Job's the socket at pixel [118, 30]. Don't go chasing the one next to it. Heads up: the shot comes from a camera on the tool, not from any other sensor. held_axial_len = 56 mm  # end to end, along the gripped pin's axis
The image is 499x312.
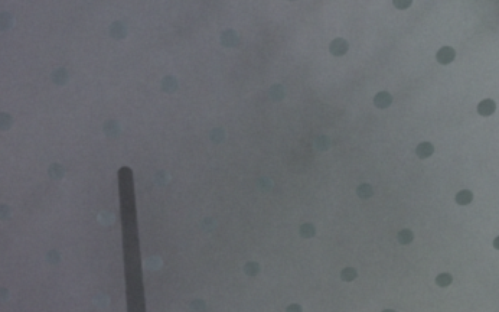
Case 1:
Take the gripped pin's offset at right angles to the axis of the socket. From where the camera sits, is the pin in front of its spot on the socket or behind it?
behind
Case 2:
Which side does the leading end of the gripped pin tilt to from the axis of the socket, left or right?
Left
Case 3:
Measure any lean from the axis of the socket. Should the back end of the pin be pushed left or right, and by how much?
Left, 2°
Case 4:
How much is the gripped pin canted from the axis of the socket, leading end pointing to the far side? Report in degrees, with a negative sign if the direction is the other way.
0
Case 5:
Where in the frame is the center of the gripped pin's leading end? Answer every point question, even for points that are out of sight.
(124, 170)
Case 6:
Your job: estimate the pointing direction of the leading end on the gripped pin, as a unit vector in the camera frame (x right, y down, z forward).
[-0.09, -0.45, 0.89]
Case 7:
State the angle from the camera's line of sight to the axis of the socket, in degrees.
21
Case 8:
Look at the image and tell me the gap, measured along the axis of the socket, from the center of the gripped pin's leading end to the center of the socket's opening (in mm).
21
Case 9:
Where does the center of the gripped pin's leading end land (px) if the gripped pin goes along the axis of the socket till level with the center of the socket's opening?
(124, 93)
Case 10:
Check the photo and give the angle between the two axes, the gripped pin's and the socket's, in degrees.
2
